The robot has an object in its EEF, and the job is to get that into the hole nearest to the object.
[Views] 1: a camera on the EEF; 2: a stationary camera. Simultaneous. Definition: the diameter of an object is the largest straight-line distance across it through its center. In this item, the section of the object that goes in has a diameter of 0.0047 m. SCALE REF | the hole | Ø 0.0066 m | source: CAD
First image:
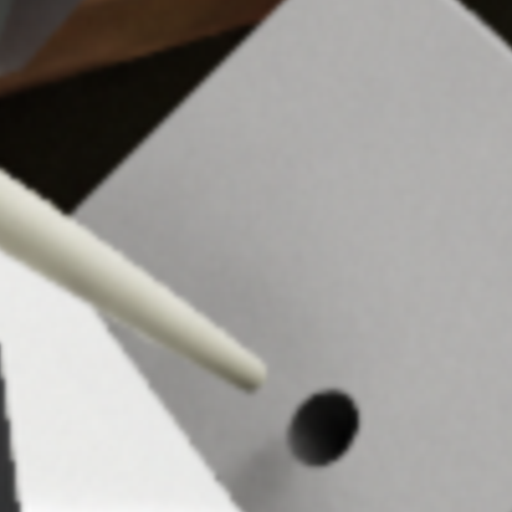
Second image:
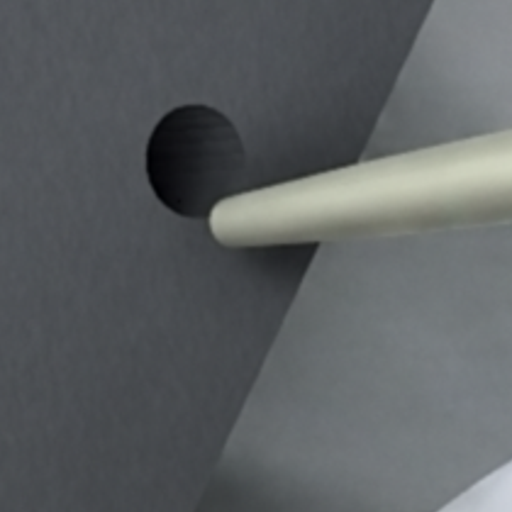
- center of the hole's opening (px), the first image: (323, 428)
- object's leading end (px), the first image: (254, 378)
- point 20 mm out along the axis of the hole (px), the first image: (172, 306)
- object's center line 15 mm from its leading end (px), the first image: (145, 305)
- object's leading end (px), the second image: (226, 224)
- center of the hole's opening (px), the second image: (195, 161)
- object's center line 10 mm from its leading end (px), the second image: (329, 204)
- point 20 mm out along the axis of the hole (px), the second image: (377, 146)
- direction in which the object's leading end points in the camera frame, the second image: [-0.59, 0.13, 0.80]
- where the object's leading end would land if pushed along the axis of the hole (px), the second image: (181, 226)
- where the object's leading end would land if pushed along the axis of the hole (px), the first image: (291, 408)

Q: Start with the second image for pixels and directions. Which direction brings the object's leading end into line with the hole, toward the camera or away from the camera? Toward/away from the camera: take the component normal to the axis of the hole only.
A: away

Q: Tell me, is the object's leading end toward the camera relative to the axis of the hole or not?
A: yes

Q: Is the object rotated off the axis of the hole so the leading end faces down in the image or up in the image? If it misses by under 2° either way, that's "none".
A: down

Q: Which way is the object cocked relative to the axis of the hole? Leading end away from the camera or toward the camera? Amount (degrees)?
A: 5.5° toward

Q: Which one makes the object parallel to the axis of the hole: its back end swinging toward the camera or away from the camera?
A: toward
